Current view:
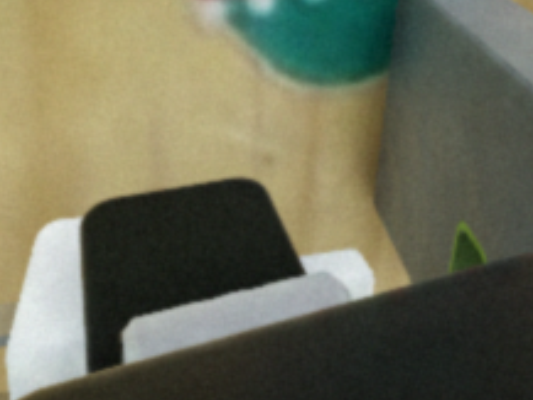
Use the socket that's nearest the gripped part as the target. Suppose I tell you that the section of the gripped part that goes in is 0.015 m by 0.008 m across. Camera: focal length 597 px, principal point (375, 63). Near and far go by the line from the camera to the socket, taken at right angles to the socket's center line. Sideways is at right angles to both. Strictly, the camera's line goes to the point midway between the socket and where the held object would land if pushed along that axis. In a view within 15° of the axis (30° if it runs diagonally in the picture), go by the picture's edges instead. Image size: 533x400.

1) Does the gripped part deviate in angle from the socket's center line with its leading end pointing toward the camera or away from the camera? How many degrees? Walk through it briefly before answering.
If it were straight, the gripped part would be seen about 75° from end-on
It's seen about 71° from end-on
Its rear end leans 75 - 71 = 4° toward the camera, so its leading end points away from the camera
Answer: away, 4°
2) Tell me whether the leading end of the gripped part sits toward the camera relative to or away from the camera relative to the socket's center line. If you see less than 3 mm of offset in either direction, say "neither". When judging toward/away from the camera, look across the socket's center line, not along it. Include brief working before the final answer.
Leading end at (365, 302), socket at (464, 281)
Gap along the axis ≈ 17.3 mm
Pushed straight in, it lands at (470, 283)
Its miss has a component of 5.8 px toward the camera
Scale that way ≈ 2.66 px/mm
Offset = 5.8 / 2.66 = 2.2 mm
Answer: neither
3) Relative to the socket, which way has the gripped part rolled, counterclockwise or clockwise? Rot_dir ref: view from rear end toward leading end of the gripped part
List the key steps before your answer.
Across its leading end, its midline runs from (361, 344) to (368, 257)
Matched to the socket, that would run from (358, 338) to (371, 262)
So it's rolled about 9° counterclockwise
Answer: counterclockwise
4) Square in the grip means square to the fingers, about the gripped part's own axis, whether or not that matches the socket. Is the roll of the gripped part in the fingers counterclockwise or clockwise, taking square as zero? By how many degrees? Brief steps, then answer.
Across its leading end, its midline runs from (361, 344) to (368, 257)
Square in the fingers, that would run from (358, 338) to (371, 263)
So it's rolled about 10° counterclockwise
Answer: counterclockwise, 10°
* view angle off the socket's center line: 66°
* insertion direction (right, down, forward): [0.95, -0.04, 0.32]
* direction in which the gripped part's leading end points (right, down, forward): [0.93, -0.03, 0.37]
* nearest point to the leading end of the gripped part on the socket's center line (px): (360, 299)
